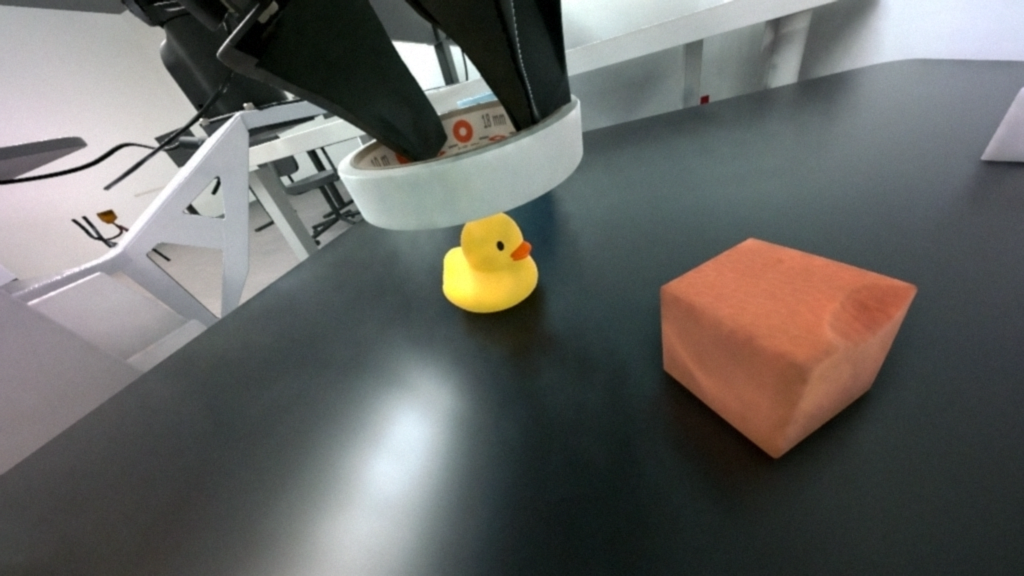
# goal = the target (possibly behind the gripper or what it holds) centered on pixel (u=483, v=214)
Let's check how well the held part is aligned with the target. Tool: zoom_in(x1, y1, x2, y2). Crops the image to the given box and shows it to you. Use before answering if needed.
zoom_in(280, 0, 600, 320)
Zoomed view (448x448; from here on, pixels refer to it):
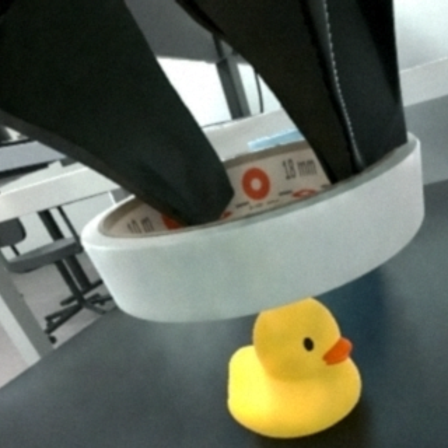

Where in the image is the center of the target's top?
(284,300)

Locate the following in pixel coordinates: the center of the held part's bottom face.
(267,243)

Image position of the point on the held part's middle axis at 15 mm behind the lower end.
(251,188)

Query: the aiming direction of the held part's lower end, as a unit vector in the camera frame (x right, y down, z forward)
[0.21, 0.75, 0.63]

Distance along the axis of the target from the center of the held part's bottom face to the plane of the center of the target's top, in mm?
17 mm

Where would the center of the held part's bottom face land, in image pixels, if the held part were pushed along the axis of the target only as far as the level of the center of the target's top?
(285,299)

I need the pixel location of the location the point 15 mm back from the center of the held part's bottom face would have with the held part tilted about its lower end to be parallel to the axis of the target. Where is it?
(250,188)

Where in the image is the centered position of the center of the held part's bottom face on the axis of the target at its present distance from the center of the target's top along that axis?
(266,244)

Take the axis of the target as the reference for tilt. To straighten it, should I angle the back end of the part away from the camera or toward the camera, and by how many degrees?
Away from the camera, 6 degrees

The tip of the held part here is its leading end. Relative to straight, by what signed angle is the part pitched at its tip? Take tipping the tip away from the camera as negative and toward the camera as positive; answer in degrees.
-6°

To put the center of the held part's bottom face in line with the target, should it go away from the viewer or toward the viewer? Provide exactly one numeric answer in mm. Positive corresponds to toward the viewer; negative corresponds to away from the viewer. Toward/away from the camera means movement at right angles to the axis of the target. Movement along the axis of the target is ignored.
0

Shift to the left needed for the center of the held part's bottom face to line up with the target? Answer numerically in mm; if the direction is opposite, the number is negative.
0
